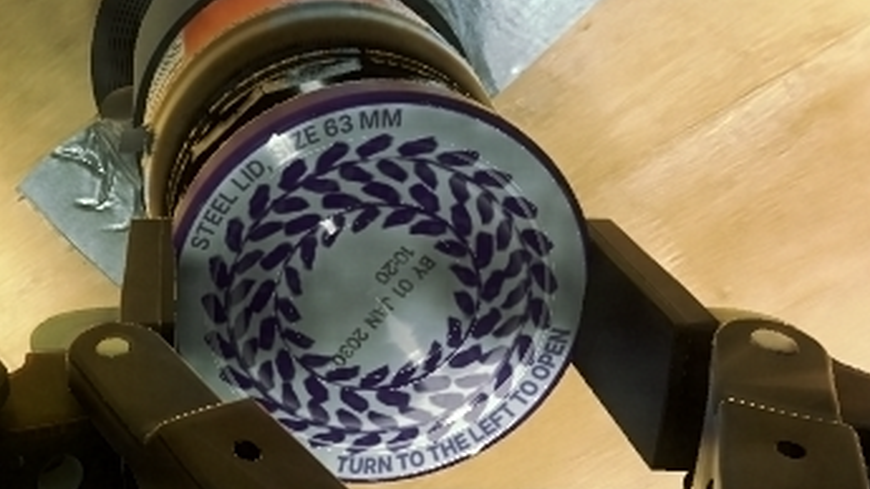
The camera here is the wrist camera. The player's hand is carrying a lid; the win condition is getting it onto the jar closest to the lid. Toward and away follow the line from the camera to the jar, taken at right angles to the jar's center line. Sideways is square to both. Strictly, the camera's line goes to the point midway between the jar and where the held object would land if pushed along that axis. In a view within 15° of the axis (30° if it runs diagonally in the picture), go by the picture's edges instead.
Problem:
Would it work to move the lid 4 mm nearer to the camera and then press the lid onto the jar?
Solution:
Yes. It's already straight, so go ahead.
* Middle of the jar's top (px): (349, 245)
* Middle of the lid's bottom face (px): (365, 275)
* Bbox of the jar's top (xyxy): [171, 71, 530, 401]
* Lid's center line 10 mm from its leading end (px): (379, 303)
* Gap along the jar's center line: 5 mm
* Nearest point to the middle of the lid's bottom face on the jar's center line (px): (355, 258)
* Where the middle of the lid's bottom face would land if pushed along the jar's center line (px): (360, 262)
